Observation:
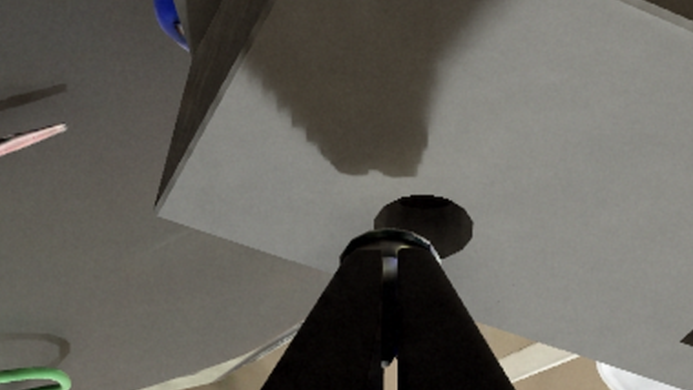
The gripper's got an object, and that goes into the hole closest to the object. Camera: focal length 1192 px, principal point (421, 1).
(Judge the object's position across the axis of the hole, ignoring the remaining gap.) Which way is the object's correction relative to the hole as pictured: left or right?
Right
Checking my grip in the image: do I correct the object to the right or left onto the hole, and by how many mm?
Right, 3 mm
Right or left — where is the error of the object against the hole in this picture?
Left
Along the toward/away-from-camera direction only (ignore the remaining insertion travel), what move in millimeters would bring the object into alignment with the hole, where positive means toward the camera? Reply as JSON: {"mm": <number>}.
{"mm": -7}
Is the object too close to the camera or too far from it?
Too close
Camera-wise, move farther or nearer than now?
Farther
